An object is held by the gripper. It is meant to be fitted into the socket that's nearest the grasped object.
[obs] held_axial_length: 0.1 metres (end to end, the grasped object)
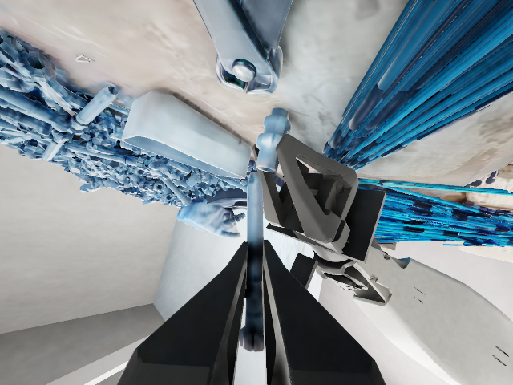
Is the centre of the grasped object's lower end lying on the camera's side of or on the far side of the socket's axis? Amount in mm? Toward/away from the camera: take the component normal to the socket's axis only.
Hard to tell from this view: probably between 4.0 mm to the camera's side and 10.0 mm to the far side. I'd look again from closer, or from another side.
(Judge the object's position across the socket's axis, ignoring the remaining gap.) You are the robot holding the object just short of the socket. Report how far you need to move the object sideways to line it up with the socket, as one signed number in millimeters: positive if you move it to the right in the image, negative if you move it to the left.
+7.0 mm
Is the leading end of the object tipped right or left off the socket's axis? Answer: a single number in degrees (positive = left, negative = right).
13
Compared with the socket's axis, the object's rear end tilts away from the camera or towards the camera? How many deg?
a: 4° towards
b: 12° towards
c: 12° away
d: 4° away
b
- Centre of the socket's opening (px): (266, 169)
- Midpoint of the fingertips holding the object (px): (255, 248)
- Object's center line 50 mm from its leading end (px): (255, 248)
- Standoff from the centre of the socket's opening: 5.0 mm
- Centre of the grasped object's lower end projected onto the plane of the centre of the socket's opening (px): (256, 167)
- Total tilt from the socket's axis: 18°
